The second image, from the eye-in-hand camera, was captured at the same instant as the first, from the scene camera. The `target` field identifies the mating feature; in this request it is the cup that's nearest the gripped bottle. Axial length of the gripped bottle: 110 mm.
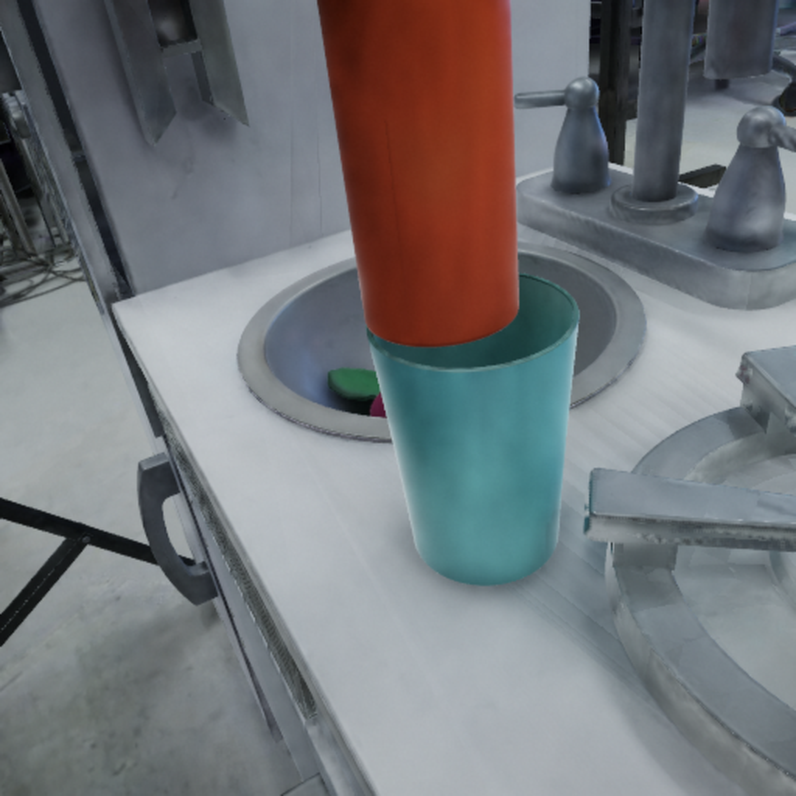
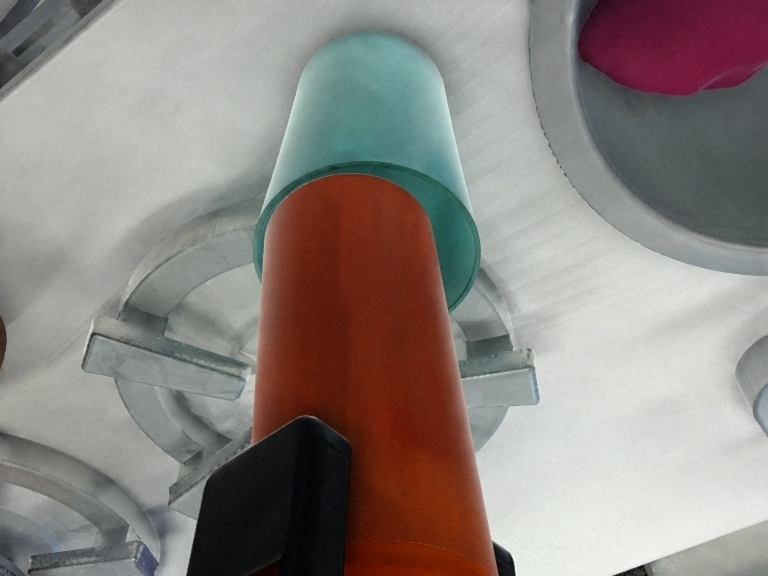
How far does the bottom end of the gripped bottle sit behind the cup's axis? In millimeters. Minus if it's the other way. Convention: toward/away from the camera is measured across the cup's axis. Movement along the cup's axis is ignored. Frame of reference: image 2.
-5.8
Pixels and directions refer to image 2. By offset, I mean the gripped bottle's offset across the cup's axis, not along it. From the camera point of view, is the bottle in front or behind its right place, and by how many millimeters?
In front, 5.8 mm
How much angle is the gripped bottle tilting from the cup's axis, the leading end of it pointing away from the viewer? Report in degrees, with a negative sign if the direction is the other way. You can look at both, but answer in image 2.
0.6
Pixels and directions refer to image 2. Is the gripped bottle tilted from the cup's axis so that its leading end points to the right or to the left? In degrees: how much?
left, 4.1°
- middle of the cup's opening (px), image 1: [470, 314]
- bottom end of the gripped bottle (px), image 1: [441, 315]
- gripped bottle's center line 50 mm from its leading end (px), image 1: [419, 68]
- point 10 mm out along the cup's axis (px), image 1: [467, 273]
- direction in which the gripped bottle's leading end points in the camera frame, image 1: [0.11, 0.86, 0.49]
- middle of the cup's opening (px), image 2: [366, 259]
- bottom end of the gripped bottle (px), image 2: [349, 241]
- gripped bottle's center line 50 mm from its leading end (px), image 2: [360, 431]
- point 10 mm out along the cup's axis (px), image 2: [365, 290]
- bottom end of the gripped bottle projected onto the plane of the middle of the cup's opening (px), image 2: [349, 235]
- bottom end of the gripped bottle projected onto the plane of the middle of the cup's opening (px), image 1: [442, 322]
